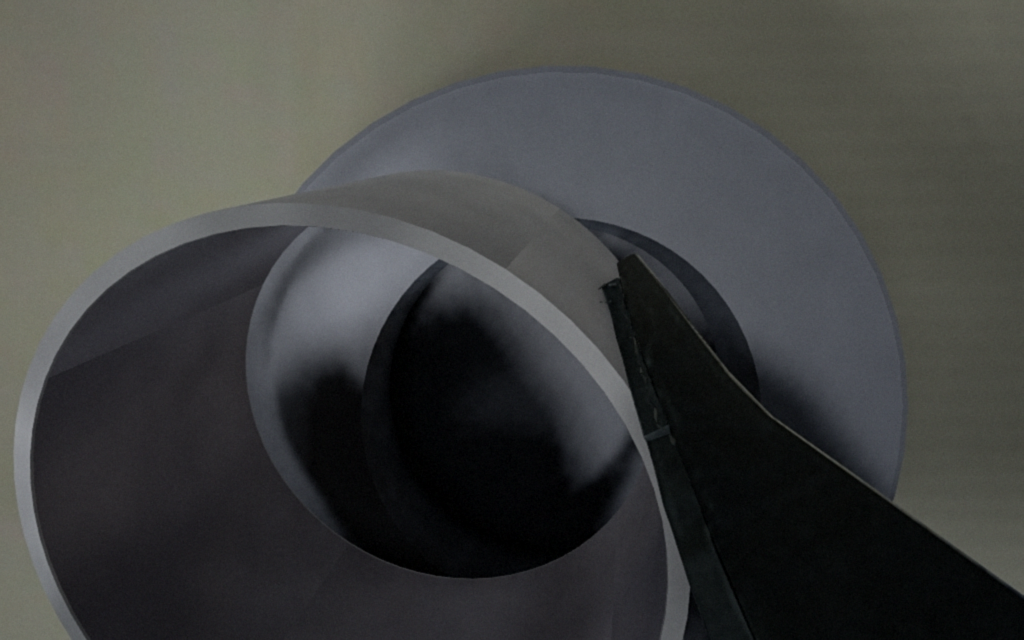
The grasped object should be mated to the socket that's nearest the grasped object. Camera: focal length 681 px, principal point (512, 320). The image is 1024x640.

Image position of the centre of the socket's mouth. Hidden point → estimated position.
(559, 419)

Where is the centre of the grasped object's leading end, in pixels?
(440, 397)

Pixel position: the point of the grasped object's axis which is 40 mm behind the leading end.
(353, 519)

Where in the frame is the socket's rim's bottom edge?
(558, 610)

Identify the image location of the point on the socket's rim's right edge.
(761, 420)

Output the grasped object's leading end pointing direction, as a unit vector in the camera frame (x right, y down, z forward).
[0.17, -0.28, 0.95]

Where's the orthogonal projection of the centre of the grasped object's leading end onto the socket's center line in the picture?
(563, 438)

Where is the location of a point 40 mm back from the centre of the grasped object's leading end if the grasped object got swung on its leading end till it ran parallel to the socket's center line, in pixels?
(399, 462)

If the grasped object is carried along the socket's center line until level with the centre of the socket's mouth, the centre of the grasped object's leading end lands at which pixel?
(450, 382)

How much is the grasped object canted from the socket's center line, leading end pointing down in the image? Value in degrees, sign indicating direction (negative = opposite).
-11

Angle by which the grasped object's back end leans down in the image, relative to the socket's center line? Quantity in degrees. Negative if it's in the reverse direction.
11

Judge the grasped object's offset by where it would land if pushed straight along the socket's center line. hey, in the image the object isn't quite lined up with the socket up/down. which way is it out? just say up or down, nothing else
up

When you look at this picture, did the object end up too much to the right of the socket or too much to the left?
left

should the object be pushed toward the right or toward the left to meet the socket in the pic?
toward the right

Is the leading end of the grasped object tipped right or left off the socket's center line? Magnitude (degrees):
right, 9 deg

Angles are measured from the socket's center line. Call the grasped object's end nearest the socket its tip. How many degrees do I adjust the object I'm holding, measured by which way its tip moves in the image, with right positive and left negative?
-9°

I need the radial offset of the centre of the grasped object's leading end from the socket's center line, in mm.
23.4 mm
